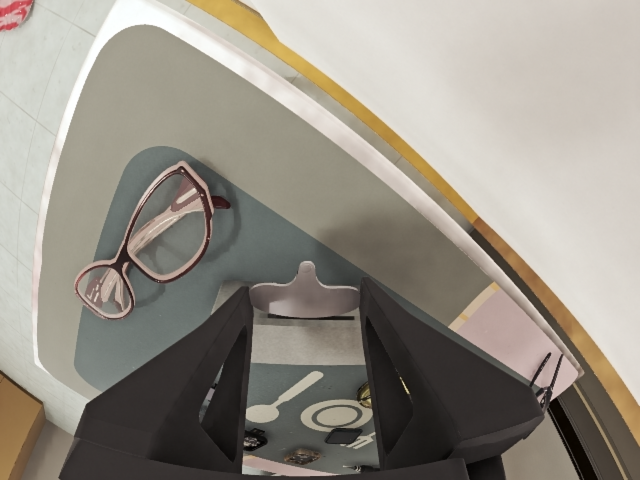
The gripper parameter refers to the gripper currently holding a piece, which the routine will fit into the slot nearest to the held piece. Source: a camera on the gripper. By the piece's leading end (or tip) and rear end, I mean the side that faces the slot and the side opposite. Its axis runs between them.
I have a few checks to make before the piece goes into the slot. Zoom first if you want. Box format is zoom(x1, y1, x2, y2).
zoom(160, 240, 400, 480)
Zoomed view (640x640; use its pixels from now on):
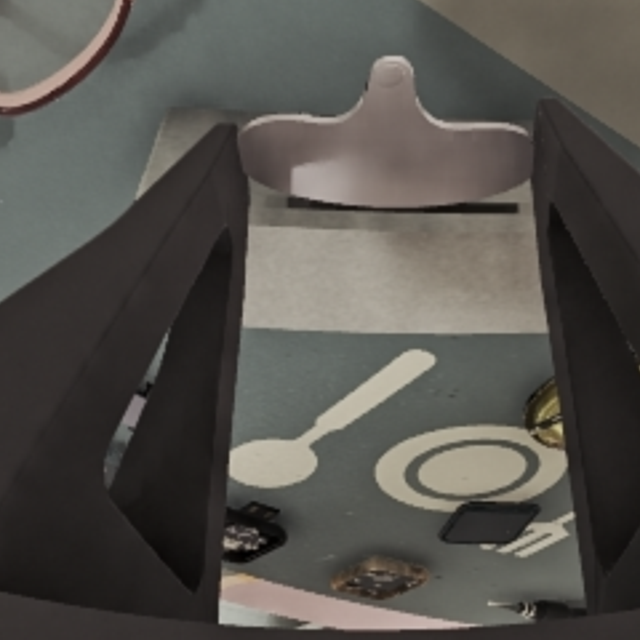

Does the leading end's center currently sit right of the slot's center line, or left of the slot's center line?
left

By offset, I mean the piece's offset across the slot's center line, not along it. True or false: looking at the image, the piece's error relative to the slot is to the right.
False

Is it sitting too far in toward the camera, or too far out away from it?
Too far in toward the camera

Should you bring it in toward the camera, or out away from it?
Out away from it

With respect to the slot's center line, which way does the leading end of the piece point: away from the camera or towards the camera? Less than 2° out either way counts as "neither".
away
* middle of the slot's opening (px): x=403, y=207
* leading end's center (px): x=381, y=204
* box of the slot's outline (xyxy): [285, 197, 520, 214]
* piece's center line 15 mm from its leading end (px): x=387, y=130
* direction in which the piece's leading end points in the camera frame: [-0.09, 0.84, 0.53]
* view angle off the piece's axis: 43.4°

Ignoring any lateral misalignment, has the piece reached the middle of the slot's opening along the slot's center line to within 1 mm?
no
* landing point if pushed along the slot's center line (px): x=376, y=305
